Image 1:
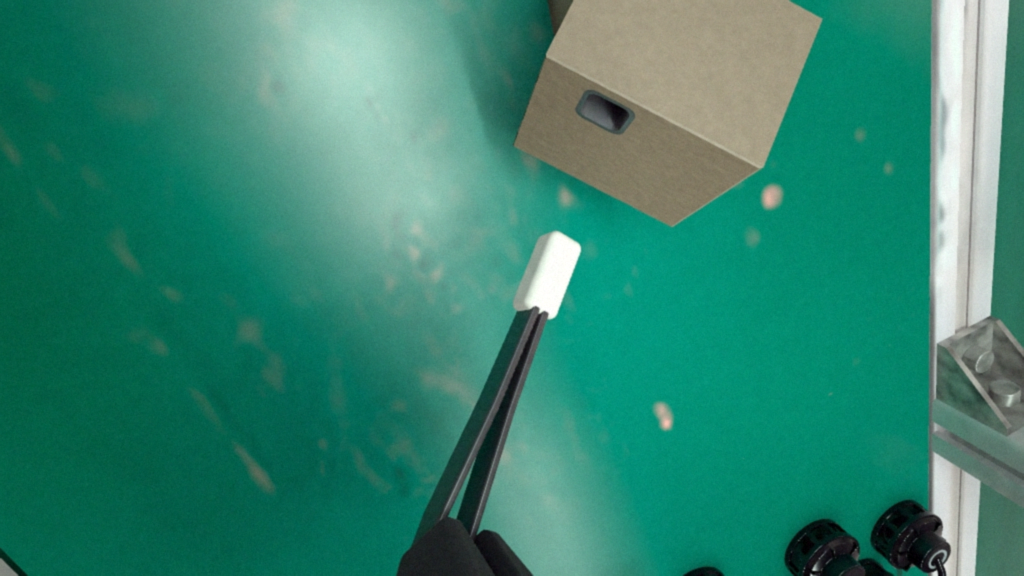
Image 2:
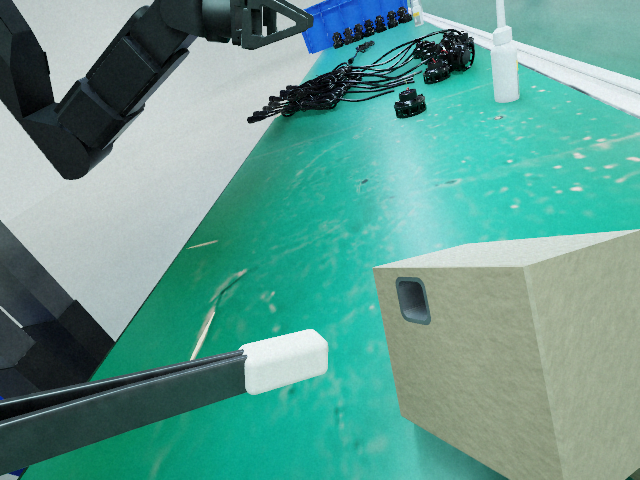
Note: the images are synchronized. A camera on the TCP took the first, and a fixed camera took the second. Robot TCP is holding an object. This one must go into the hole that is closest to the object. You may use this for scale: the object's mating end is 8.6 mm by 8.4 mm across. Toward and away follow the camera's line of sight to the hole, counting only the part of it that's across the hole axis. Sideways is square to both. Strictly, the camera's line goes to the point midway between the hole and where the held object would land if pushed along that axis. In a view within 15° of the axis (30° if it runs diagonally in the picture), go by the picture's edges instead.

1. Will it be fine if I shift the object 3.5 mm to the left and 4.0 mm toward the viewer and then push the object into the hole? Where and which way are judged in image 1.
Not yet. Tilt the object's tail end 3.4° to the left and 4.0° away from the viewer, pivoting on its leading end. Roll it 16.7° anticlockwise, as seen from its tail end. Then make that move, and push it straight in.
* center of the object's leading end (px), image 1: [561, 239]
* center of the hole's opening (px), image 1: [604, 113]
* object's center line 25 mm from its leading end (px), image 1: [521, 339]
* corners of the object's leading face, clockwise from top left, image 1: [537, 233], [556, 226], [586, 244], [566, 250]
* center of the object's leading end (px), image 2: [321, 349]
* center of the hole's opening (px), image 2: [412, 300]
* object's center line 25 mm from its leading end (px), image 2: [212, 379]
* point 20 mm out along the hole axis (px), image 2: [350, 319]
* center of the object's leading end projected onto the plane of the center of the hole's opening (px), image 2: [424, 314]
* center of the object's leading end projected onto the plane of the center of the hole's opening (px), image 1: [614, 127]
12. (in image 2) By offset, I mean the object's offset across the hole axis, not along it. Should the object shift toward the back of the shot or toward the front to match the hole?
Toward the back
